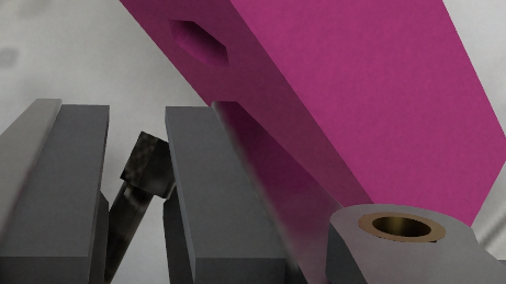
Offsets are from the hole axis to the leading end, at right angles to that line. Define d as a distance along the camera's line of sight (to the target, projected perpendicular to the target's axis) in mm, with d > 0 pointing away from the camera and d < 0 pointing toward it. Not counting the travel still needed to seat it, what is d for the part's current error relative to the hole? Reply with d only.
3

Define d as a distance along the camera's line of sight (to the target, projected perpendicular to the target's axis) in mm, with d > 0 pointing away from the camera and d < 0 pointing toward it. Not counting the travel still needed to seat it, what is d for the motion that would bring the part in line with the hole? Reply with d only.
-3

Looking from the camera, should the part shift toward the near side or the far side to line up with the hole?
Near side

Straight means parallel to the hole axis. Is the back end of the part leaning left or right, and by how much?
Right, 9°

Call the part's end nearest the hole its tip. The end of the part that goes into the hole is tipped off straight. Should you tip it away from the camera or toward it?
away

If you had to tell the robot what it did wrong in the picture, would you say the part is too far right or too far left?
I'd say it's too far right.

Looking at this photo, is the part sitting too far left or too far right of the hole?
It's sitting too far right.
